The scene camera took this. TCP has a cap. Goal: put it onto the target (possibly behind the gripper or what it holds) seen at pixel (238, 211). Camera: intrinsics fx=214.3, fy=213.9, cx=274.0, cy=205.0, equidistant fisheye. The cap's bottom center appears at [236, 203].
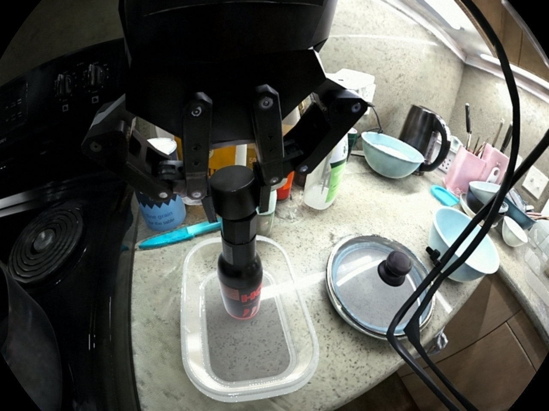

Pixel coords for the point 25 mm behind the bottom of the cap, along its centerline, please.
[232, 177]
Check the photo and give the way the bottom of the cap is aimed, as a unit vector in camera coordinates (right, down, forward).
[0.00, 0.74, 0.68]
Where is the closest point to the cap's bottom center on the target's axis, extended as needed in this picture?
[238, 207]
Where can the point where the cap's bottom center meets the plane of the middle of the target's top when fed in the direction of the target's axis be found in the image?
[236, 207]
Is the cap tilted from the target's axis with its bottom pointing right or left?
Right
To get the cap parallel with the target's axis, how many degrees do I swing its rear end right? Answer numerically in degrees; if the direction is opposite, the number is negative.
7
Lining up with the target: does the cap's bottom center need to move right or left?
Right
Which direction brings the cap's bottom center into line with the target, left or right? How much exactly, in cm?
Right, 0.16 cm
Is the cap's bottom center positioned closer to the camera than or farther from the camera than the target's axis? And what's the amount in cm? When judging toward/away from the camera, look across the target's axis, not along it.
Farther, 0.46 cm
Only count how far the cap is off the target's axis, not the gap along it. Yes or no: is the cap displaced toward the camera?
No
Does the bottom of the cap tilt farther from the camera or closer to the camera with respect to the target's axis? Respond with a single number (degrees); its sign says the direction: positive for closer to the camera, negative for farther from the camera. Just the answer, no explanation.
-4
